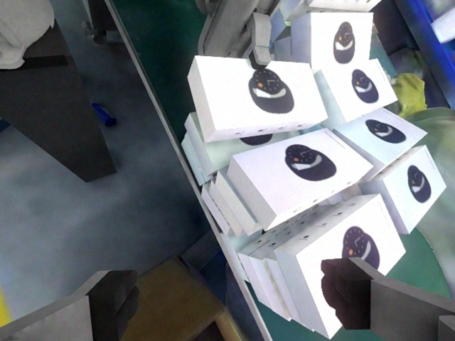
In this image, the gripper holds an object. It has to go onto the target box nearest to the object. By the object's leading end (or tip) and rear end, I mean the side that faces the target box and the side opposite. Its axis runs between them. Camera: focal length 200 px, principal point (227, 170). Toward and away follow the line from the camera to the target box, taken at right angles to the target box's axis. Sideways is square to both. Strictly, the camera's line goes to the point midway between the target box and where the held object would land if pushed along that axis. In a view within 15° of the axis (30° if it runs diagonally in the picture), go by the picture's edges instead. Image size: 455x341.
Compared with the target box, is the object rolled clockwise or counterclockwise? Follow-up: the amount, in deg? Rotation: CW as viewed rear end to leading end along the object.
clockwise, 9°
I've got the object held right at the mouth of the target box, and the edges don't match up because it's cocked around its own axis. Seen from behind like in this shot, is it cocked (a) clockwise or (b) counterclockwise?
a
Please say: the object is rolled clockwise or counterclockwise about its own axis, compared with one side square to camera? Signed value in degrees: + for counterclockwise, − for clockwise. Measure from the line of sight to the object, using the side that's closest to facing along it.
-32
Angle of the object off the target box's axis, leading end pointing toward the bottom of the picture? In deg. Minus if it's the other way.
0
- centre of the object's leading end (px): (255, 106)
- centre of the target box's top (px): (252, 126)
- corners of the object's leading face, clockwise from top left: (187, 77), (291, 79), (308, 128), (204, 142)
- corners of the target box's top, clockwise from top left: (189, 112), (280, 92), (301, 137), (215, 171)
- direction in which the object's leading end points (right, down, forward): [-0.40, 0.22, 0.89]
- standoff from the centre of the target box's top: 27.8 mm
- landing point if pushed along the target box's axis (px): (244, 116)
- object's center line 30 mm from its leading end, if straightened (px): (268, 92)
